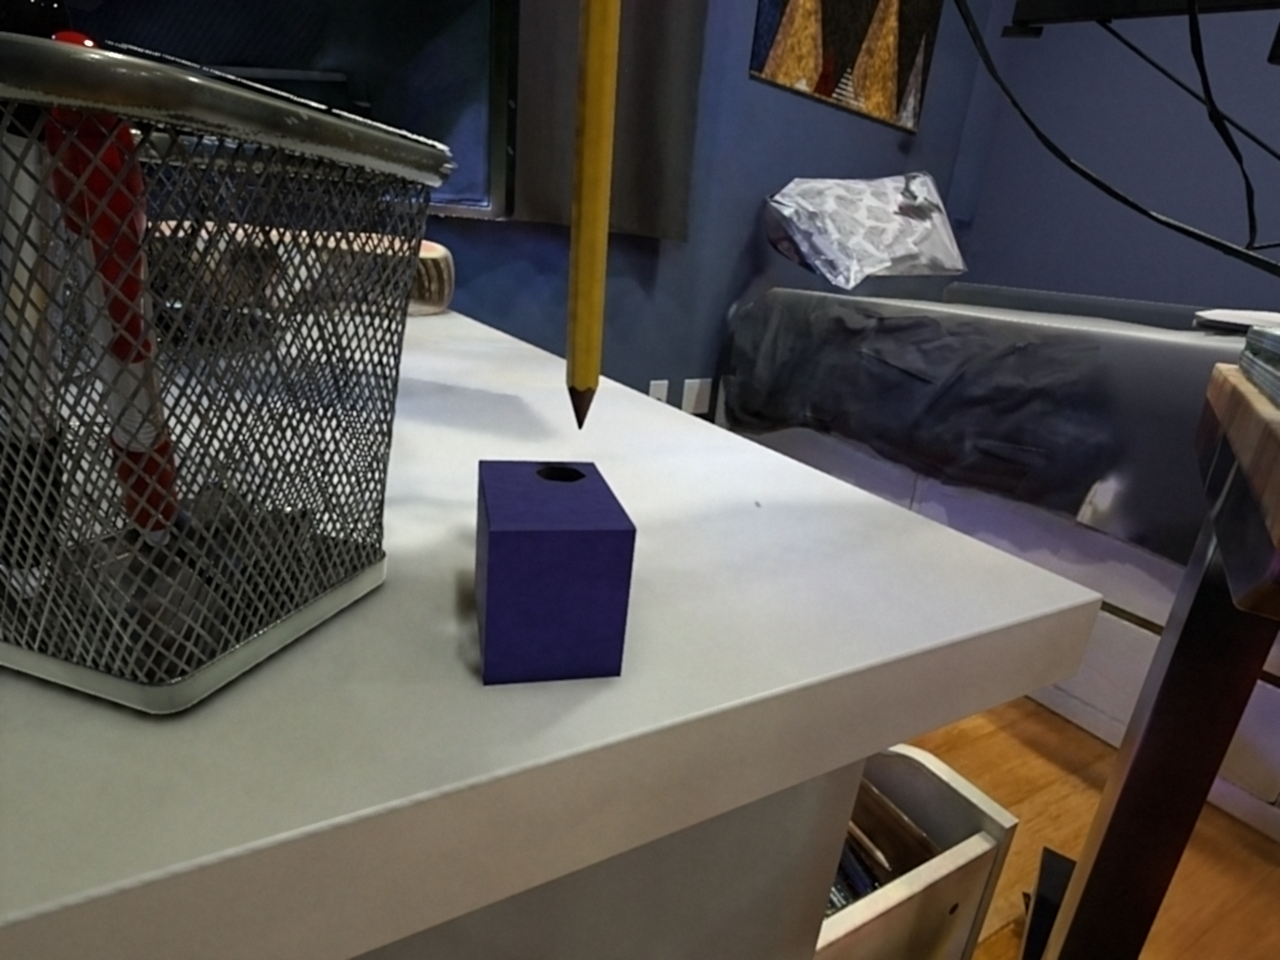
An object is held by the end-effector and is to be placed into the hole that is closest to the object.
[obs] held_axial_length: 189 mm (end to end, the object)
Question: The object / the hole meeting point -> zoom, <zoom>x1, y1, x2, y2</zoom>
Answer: <zoom>460, 320, 690, 550</zoom>
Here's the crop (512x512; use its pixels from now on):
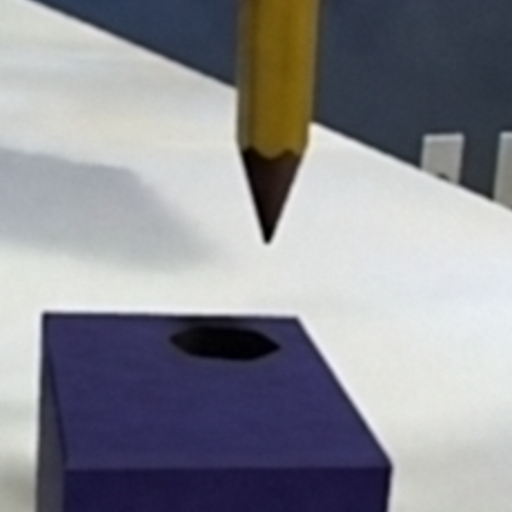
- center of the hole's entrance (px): (224, 342)
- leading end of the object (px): (267, 244)
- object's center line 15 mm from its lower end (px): (273, 112)
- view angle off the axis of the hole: 72°
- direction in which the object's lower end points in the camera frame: [-0.08, 0.94, 0.34]
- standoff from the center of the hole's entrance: 12.1 mm
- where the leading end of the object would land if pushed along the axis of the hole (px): (259, 346)
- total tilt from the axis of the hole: 2°
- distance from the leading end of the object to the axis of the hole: 4.0 mm
